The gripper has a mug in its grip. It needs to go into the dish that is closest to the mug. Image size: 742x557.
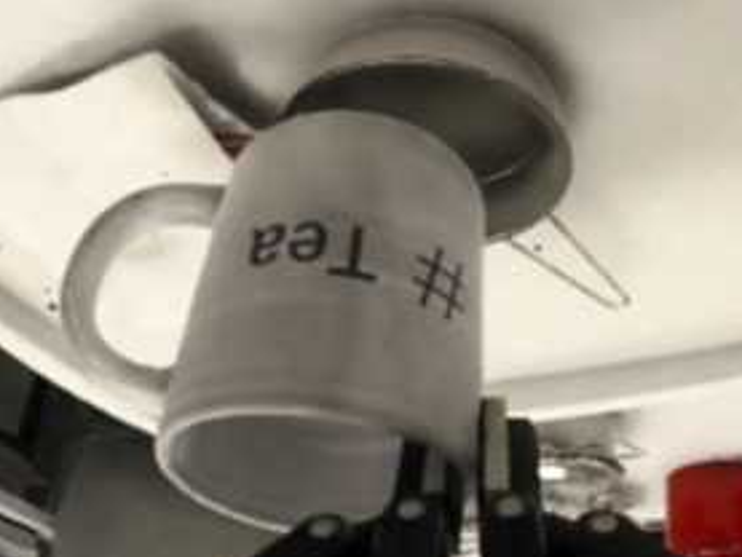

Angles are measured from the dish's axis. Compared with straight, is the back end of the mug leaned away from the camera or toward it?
Toward the camera
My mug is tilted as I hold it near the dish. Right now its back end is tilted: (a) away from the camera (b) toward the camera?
b
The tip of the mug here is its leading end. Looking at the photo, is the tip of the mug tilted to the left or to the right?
To the left.
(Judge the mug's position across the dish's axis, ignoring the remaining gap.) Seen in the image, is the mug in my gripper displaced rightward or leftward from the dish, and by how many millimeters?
Leftward, 19.3 mm
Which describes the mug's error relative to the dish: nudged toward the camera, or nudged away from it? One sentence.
It's nudged away from the camera.
